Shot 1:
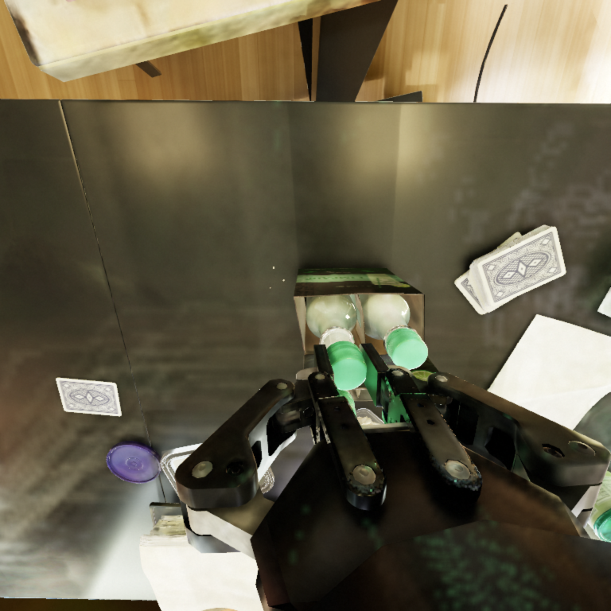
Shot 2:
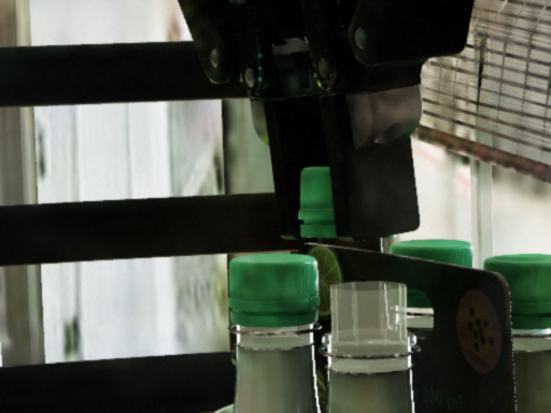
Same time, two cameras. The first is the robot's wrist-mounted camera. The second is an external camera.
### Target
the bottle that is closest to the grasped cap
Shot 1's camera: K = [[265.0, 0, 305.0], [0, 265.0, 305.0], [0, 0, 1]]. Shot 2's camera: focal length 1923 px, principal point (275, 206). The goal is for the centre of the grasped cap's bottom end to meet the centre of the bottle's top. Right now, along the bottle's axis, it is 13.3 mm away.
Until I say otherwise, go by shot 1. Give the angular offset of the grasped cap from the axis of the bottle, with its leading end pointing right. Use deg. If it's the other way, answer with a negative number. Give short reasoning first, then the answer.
Leading end at (341, 356)
10 mm back along its center line: (344, 366)
If it were straight, that would be at (343, 365)
The difference has a component of 0.8 px right
At about 1.62 px/mm, that's 0.8 / 1.62 = 0.5 mm
Its rear end leans asin(0.5 / 10) = 3° that way, so its leading end points left
Final answer: -3
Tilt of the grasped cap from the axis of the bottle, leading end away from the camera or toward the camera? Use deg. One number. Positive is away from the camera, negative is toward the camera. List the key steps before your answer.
Leading end at (341, 356)
10 mm back along its center line: (344, 366)
If it were straight, that would be at (343, 365)
The difference has a component of 1.1 px away from the camera
At about 1.37 px/mm, that's 1.1 / 1.37 = 0.8 mm
Its rear end leans asin(0.8 / 10) = 5° that way, so its leading end points toward the camera
Final answer: -5
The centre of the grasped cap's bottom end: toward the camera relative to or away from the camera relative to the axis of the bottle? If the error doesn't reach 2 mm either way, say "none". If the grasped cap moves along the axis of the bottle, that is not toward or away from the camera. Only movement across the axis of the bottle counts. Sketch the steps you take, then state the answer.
Shot 1: leading end at (341, 356), bottle at (338, 353)
Shot 2: leading end at (348, 237), bottle at (368, 286)
Let g be the gap along the axis, d the offset away from shot 1's camera, and s the offset to the right in shot 1
s ≈ 1.5 mm
In shot 1 it looks 2.3 mm out along the axis: 0.52 g + 0.85 d - 0.01 s = 2.3
In shot 2 it looks 12.8 mm out along the axis: 0.99 g + 0.09 d + 0.09 s = 12.8
Solving: g = 13.3 mm, d = -5.4 mm
Final answer: toward
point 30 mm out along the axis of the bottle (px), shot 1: (344, 379)
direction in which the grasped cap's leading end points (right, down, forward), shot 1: [-0.05, -0.41, 0.91]
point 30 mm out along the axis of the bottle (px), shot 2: (366, 172)
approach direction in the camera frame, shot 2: [0.02, 1.00, 0.09]
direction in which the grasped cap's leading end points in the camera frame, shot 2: [-0.01, 1.00, 0.00]
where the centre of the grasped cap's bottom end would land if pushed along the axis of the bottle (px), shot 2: (349, 287)
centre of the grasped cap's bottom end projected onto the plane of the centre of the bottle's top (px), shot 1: (339, 346)
